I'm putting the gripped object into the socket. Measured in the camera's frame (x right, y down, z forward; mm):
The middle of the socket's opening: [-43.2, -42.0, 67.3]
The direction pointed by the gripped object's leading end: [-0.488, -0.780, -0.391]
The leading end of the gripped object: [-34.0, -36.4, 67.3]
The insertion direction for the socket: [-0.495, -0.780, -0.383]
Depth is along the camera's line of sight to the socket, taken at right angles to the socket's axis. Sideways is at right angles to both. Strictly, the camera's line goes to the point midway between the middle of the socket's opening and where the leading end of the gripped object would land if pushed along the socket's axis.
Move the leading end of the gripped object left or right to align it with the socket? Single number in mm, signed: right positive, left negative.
-4

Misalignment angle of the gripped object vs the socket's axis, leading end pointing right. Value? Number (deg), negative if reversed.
0.3

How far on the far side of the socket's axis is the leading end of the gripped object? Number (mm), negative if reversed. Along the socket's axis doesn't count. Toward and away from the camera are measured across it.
-4

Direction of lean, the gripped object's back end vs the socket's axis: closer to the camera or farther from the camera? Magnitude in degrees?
Farther, 0.5°
